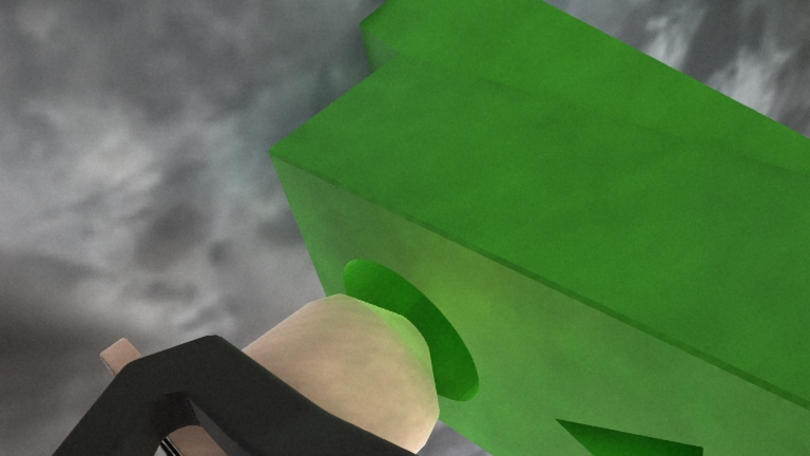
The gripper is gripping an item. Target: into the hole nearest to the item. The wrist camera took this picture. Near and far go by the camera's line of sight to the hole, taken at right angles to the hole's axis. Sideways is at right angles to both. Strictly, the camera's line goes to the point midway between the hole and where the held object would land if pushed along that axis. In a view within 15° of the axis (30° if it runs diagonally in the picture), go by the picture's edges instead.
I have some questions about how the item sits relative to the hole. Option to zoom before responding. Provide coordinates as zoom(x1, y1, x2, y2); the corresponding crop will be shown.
zoom(260, 190, 520, 450)
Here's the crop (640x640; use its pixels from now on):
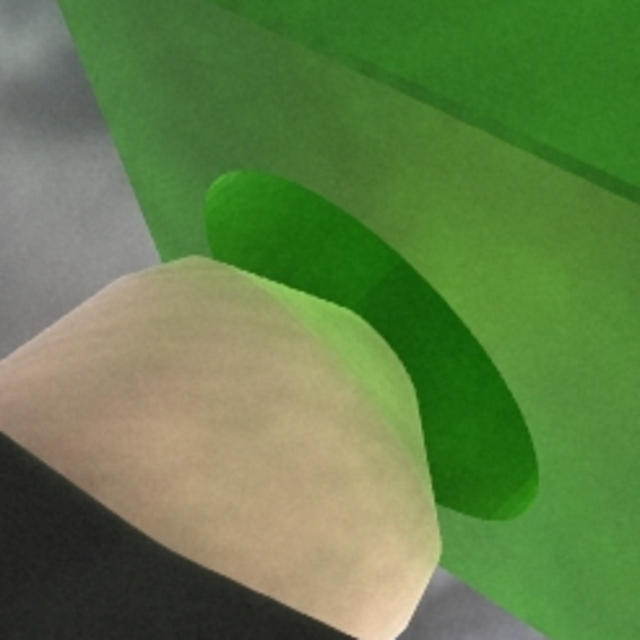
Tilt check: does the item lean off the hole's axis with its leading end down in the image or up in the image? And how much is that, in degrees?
down, 4°
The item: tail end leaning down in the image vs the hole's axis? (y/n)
no
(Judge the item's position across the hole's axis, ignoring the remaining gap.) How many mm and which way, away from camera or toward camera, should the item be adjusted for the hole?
3.8 mm away from the camera.
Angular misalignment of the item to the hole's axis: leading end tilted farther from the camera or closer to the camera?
closer
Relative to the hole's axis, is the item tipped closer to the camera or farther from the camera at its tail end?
farther
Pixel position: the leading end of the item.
(370, 358)
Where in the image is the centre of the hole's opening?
(363, 349)
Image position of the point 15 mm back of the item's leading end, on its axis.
(209, 494)
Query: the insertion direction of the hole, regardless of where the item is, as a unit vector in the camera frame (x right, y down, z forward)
[0.67, -0.59, 0.45]
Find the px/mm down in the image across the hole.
13.9
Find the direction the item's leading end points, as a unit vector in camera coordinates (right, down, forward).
[0.73, -0.56, 0.40]
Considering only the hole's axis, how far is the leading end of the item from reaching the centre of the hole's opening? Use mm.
1.6 mm
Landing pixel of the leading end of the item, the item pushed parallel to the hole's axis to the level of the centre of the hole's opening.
(385, 343)
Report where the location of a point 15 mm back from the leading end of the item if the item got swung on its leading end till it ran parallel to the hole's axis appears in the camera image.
(220, 503)
